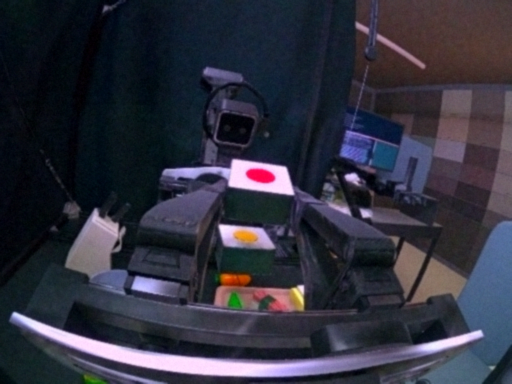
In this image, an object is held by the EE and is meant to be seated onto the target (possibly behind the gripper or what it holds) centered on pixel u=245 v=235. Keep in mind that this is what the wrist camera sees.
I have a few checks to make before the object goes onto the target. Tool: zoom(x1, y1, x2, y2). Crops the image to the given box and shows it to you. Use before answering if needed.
zoom(170, 140, 330, 300)
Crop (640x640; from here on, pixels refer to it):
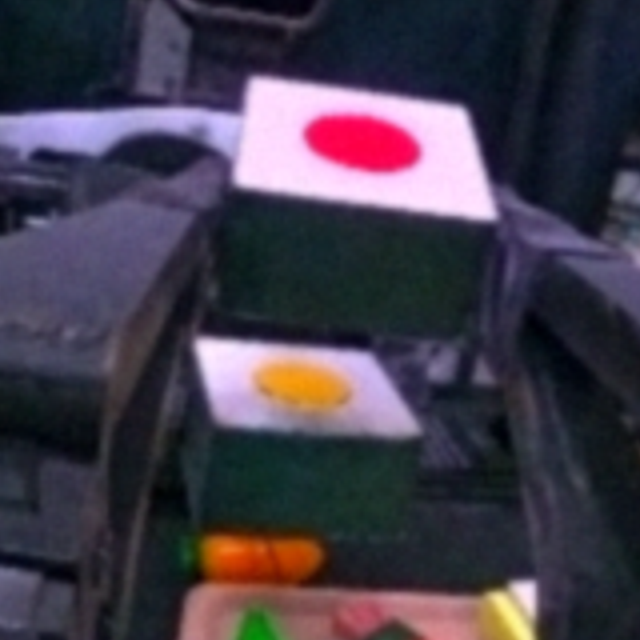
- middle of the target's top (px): (302, 382)
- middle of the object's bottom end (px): (339, 260)
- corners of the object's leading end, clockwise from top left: (233, 186), (440, 214), (465, 346), (213, 316)
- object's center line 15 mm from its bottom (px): (355, 180)
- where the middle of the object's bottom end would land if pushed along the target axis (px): (309, 411)

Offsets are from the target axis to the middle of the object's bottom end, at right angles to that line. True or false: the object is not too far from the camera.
True

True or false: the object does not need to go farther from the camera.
False

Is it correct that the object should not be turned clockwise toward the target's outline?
Yes

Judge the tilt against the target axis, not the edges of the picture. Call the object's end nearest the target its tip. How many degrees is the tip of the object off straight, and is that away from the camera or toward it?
18°, away from the camera

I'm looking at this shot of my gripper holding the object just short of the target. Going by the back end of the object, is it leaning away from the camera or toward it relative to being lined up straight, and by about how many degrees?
Toward the camera, 18°

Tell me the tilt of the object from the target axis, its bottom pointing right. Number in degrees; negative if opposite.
0
